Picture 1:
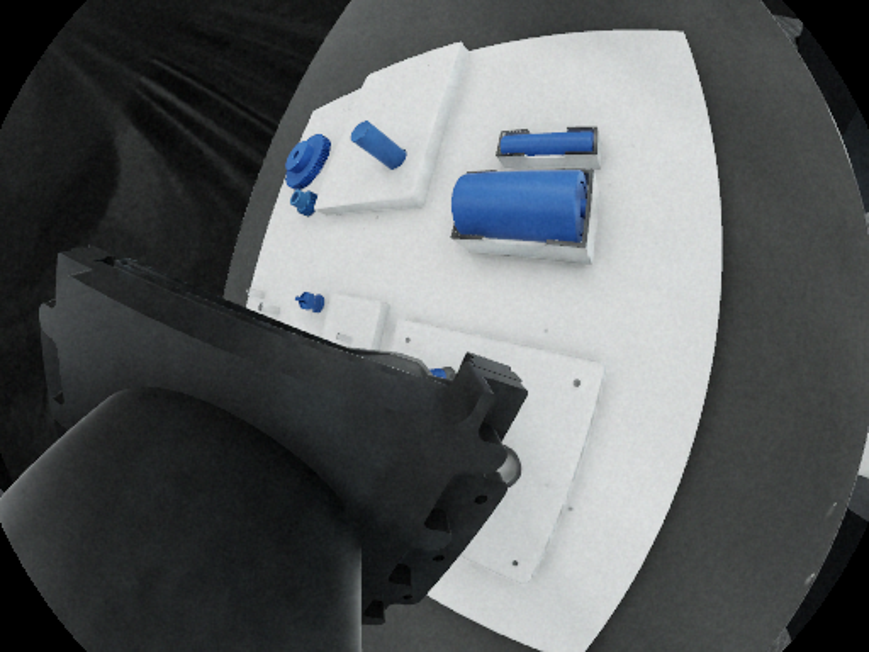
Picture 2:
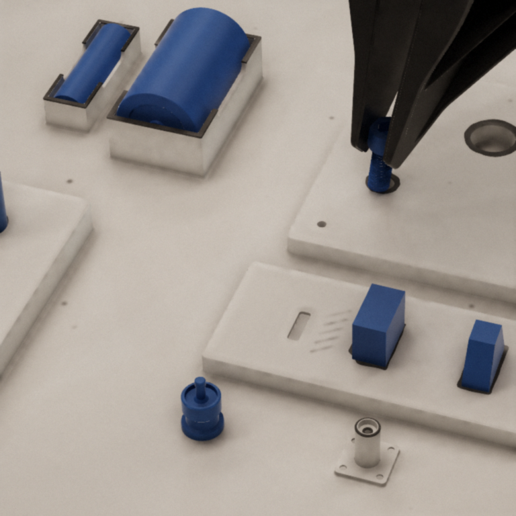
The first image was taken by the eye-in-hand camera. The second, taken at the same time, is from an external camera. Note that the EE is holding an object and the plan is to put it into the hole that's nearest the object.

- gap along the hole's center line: 1 mm
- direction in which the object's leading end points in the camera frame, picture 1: [0.59, 0.05, 0.81]
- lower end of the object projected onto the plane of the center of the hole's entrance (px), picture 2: (378, 188)

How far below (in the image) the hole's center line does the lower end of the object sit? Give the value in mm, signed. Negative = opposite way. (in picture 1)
-1

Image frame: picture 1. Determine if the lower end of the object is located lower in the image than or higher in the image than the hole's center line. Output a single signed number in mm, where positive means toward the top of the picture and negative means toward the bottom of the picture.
1

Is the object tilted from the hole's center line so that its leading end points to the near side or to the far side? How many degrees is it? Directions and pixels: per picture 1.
3 degrees to the near side

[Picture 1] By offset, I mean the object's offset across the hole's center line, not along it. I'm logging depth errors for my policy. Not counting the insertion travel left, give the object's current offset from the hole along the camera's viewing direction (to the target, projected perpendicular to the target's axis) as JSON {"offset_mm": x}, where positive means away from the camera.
{"offset_mm": 3}

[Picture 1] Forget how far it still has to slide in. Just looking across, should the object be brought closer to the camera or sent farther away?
closer
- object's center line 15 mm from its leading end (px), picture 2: (382, 156)
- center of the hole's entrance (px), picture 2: (382, 182)
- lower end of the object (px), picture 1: (439, 376)
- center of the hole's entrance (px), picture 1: (446, 379)
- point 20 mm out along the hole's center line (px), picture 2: (383, 140)
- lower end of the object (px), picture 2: (378, 185)
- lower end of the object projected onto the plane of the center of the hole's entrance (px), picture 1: (440, 376)
